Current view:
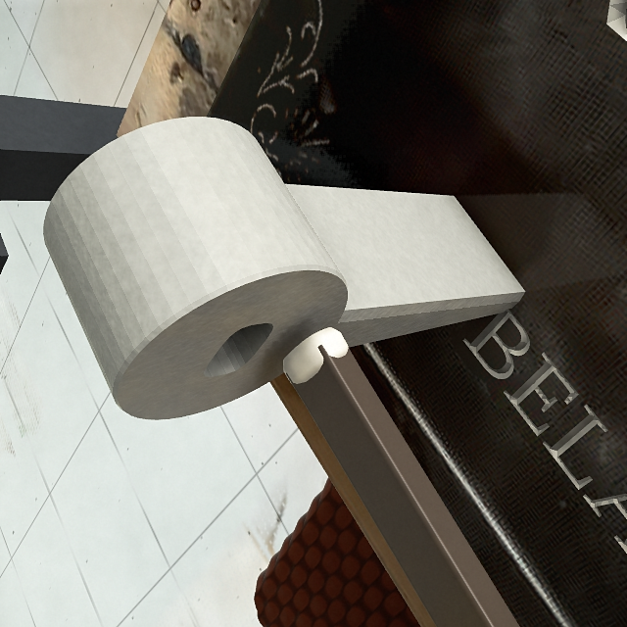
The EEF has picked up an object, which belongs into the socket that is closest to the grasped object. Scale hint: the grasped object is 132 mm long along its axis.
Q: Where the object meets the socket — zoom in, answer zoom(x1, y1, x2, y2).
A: zoom(50, 240, 430, 620)
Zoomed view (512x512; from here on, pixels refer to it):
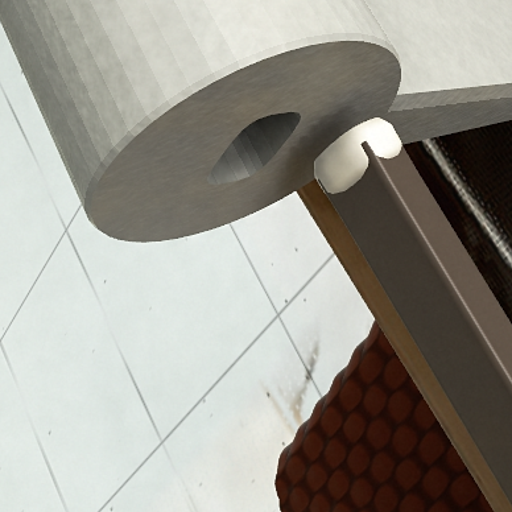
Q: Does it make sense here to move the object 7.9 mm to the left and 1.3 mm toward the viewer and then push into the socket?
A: Not yet. Tilt the object's tail end 11 degrees toward the viewer, pivoting on its leading end. Then make that move, and slide it straight in.
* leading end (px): (344, 137)
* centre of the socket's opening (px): (253, 149)
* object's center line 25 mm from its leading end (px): (486, 372)
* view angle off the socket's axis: 67 degrees
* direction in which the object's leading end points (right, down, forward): [-0.51, -0.84, 0.20]
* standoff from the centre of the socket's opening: 2.9 mm
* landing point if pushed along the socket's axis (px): (329, 112)
